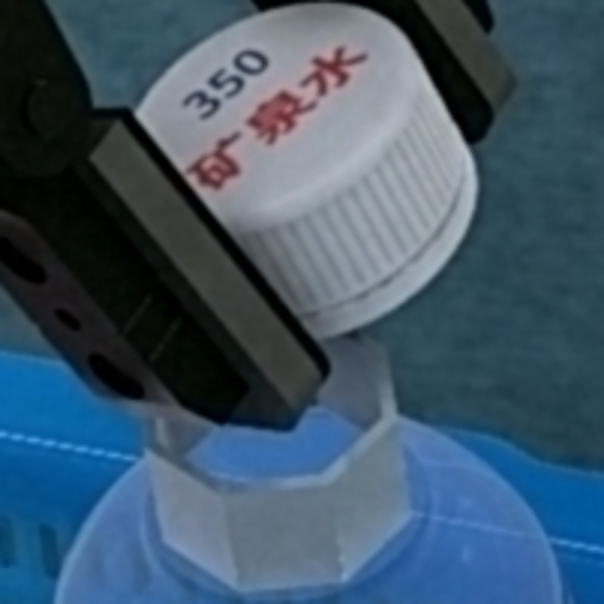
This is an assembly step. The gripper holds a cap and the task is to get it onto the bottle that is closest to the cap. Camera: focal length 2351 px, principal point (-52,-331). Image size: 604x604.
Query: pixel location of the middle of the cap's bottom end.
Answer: (327,221)
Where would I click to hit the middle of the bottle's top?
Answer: (266,395)
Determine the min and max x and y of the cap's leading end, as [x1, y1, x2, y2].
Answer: [183, 109, 477, 344]
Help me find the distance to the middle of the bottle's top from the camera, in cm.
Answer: 25.5 cm
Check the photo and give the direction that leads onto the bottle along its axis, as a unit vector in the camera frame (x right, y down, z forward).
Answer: [0.19, 0.89, 0.42]
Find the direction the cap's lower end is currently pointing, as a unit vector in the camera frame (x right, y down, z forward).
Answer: [0.46, 0.80, 0.40]
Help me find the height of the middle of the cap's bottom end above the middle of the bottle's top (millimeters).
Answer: 11 mm
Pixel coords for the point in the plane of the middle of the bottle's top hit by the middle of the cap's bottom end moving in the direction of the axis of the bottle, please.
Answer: (340,306)
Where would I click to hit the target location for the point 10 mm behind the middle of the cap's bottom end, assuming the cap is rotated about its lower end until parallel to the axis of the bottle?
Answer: (315,145)
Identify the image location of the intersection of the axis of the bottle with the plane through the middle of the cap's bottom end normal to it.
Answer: (251,308)
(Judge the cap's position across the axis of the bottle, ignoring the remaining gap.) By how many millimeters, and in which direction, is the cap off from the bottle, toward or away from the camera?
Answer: 12 mm away from the camera
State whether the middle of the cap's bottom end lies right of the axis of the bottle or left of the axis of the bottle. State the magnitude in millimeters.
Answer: Right, 9 mm
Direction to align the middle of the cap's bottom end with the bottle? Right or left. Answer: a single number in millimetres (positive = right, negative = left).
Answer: -9
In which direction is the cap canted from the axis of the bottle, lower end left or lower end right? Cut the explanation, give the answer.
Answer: Right
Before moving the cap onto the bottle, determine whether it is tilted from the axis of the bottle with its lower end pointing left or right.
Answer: Right
